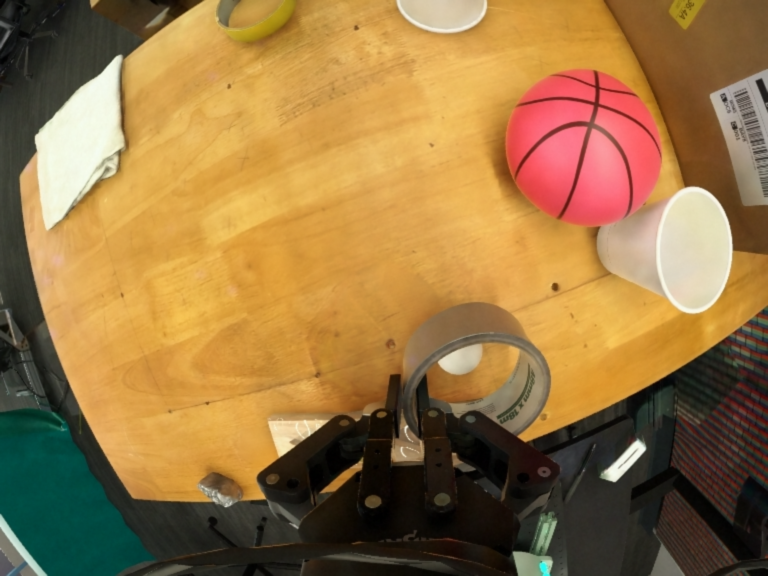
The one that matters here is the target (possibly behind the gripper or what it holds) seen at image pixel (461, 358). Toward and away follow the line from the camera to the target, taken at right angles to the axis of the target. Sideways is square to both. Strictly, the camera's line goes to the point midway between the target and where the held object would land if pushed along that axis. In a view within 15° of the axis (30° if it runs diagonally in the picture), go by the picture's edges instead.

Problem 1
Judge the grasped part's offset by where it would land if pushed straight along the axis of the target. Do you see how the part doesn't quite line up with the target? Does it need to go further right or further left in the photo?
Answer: It needs to go further left.

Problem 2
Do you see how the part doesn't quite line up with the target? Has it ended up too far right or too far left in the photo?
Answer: It's ended up too far right.

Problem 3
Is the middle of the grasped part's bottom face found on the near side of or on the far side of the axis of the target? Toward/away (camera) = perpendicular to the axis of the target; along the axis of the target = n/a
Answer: Near side

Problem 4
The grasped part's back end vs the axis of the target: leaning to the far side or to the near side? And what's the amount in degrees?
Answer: Far side, 10°

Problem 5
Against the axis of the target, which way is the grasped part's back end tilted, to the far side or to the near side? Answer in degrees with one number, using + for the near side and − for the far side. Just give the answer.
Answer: -10

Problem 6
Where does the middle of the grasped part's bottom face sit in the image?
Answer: (467, 361)

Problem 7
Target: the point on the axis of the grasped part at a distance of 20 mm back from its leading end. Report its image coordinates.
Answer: (472, 376)

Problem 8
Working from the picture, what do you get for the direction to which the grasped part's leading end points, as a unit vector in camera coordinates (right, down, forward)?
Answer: [0.04, -0.32, 0.95]

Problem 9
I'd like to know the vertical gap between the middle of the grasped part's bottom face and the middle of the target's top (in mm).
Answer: 21.5 mm

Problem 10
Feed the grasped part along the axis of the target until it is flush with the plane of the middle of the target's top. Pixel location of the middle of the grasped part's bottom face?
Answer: (463, 351)

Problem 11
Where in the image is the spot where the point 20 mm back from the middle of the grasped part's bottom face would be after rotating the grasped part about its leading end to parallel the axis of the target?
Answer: (471, 372)
